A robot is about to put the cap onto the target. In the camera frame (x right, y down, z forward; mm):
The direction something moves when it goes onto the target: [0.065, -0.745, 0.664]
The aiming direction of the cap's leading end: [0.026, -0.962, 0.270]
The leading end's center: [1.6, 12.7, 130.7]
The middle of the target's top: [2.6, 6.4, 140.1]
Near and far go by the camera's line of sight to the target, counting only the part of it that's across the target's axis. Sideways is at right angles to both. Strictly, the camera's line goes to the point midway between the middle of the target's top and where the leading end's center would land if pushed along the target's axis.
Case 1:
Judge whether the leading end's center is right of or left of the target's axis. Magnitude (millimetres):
Left, 0.4 mm
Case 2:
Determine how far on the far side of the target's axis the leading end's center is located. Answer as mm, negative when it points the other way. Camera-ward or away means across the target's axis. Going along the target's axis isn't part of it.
-2.8
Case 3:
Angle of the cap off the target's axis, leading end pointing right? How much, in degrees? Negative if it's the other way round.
-3
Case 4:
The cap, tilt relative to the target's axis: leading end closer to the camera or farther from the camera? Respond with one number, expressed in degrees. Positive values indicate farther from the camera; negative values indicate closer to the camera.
-26
